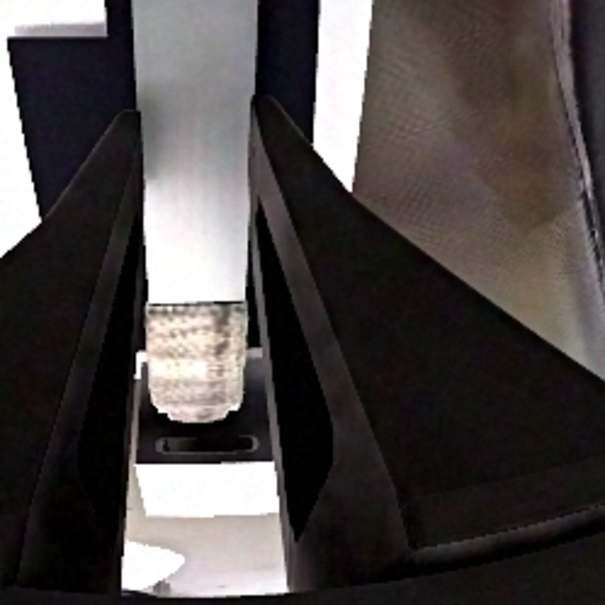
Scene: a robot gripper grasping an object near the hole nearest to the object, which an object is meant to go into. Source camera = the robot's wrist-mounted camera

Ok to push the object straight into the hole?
Not yet. Shift the object 1.8 mm to the right and 1.7 mm away from the viewer. Then guide it straight in.
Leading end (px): (197, 418)
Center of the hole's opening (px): (207, 445)
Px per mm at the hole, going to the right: 4.3
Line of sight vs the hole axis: 29°
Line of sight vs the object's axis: 31°
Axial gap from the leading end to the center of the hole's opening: 16.3 mm
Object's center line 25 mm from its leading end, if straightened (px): (193, 357)
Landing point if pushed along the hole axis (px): (200, 451)
